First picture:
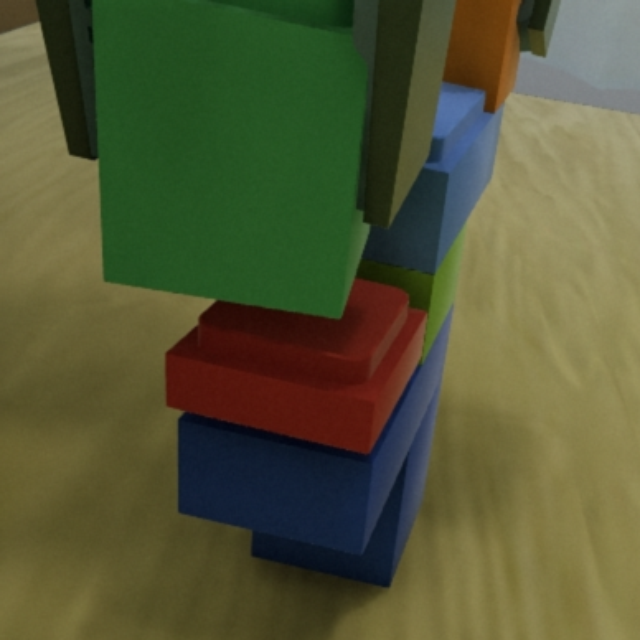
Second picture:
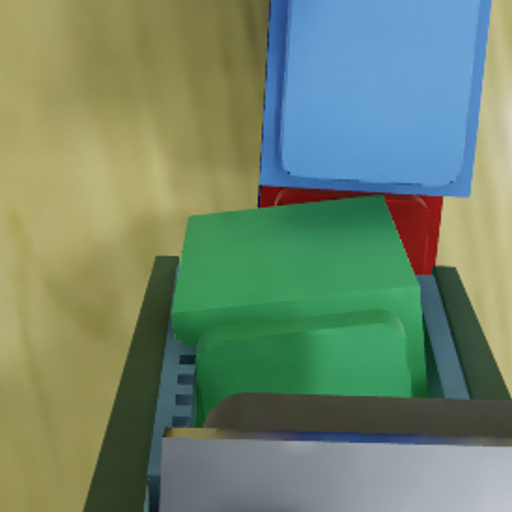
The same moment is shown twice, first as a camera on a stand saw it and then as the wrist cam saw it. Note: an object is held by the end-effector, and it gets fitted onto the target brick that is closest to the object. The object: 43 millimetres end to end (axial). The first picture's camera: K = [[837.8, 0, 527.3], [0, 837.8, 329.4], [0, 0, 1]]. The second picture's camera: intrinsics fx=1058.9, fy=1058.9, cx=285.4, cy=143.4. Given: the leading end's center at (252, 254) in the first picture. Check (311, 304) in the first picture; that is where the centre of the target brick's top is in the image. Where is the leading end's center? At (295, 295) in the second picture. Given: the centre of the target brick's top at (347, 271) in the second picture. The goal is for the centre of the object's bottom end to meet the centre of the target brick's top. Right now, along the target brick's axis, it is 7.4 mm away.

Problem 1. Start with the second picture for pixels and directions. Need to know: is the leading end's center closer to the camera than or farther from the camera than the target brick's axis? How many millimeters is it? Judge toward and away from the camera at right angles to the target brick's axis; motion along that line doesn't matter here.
0 mm
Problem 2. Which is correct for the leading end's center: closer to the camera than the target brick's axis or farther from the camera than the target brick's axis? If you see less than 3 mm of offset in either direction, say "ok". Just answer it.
ok
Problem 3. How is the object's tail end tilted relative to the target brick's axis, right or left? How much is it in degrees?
1° right
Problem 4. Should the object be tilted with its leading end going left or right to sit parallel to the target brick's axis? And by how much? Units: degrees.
1° right
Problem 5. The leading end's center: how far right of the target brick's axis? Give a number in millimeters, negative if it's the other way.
-9
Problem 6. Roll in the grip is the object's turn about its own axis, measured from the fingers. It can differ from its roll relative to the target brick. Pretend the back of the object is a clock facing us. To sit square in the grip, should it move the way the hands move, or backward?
It should move the way the hands move, 9°.
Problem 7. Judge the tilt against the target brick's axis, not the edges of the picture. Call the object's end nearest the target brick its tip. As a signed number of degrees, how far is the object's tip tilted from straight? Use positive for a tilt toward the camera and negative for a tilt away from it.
+2°
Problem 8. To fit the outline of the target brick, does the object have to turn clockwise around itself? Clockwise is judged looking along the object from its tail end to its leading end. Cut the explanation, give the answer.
Yes
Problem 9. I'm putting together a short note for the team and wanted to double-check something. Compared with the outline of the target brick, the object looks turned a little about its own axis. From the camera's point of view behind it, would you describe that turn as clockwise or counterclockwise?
Counterclockwise
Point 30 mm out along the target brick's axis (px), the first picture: (325, 119)
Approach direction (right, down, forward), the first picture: [-0.18, 0.87, 0.45]
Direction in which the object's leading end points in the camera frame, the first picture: [-0.20, 0.86, 0.47]
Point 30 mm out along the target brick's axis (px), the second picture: (362, 343)
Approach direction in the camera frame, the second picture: [-0.01, -0.23, 0.97]
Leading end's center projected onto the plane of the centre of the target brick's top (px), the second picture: (294, 279)
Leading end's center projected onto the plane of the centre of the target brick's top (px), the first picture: (250, 296)
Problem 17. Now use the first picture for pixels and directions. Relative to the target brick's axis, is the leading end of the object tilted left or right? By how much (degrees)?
1° left
